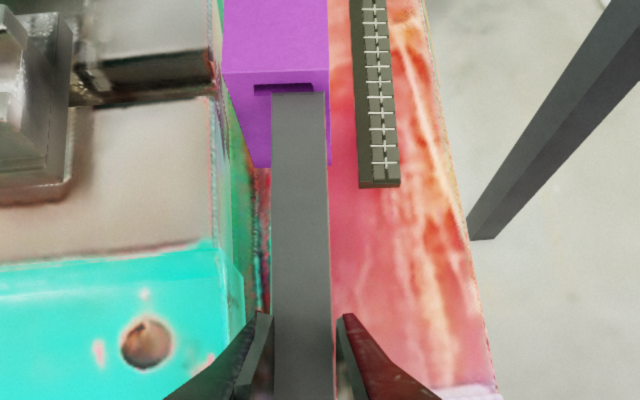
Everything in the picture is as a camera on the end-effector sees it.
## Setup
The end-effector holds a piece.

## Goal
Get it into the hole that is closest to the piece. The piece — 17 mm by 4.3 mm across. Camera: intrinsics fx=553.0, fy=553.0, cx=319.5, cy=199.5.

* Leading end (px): [297, 93]
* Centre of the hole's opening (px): [282, 89]
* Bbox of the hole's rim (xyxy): [251, 82, 313, 95]
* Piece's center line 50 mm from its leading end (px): [300, 244]
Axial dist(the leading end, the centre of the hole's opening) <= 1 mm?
Yes
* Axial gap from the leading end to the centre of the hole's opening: 0.6 mm
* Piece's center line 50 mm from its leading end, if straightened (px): [299, 244]
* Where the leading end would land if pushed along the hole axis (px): [297, 91]
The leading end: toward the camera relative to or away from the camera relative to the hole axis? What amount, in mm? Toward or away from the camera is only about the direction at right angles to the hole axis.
Away, 1.4 mm
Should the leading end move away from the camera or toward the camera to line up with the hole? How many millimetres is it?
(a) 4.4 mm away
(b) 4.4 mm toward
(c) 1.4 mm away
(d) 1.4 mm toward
d
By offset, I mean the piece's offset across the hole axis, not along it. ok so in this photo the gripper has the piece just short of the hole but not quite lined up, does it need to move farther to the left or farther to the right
farther to the left
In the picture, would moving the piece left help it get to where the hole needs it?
Yes
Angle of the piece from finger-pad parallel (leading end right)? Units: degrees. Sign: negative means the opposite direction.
-1
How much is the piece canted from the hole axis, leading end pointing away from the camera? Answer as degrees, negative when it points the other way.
1
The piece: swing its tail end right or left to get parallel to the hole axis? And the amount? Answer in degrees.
0°
